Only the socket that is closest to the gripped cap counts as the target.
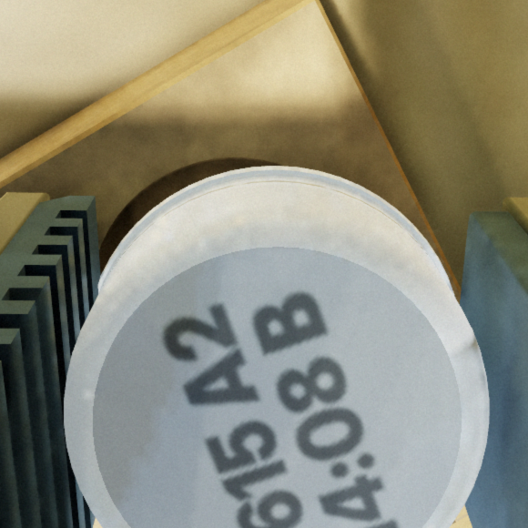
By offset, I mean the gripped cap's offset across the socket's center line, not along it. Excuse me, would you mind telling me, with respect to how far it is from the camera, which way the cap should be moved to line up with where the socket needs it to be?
Farther from the camera

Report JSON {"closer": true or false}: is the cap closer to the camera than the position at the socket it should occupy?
{"closer": true}

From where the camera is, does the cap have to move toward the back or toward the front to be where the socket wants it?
back

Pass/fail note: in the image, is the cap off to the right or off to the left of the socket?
Off to the right

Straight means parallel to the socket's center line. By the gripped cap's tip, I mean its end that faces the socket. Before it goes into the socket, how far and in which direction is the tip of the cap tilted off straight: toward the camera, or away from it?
11° away from the camera

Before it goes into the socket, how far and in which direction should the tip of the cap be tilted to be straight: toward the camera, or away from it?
11° toward the camera

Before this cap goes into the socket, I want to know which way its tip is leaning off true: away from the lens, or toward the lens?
Away from the lens

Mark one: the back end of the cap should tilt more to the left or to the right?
right

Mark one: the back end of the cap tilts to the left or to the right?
left

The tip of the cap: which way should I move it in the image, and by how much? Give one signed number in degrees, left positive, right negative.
5°
